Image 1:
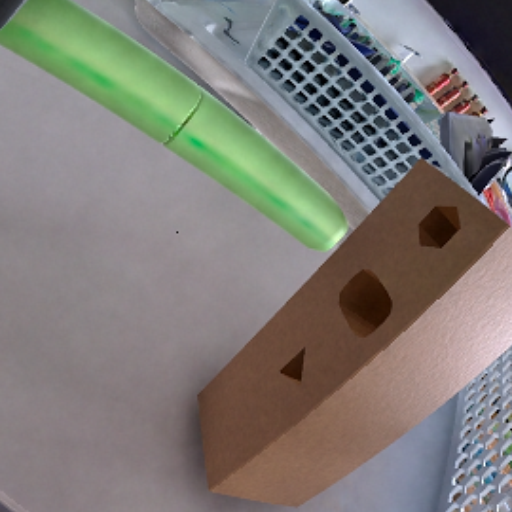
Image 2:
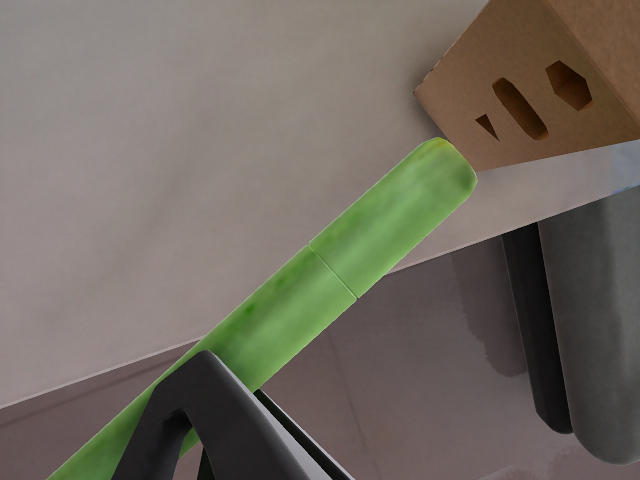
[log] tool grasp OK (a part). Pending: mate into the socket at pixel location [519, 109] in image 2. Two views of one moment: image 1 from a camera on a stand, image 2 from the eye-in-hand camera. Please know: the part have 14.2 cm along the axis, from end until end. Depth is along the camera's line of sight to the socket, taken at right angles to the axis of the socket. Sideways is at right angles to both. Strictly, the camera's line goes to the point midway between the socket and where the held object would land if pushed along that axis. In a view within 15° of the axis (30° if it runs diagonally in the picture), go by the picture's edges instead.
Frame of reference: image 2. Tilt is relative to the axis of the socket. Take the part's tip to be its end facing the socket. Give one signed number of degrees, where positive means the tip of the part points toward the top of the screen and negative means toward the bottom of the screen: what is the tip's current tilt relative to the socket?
3
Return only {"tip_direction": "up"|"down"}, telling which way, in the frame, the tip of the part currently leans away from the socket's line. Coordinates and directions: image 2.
{"tip_direction": "up"}
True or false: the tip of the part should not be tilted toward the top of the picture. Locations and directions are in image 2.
True
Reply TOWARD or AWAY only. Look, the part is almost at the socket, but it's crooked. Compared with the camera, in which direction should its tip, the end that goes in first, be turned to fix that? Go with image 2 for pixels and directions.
TOWARD
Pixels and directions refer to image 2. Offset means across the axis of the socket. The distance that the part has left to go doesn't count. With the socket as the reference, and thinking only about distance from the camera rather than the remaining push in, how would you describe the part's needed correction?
Further from the camera
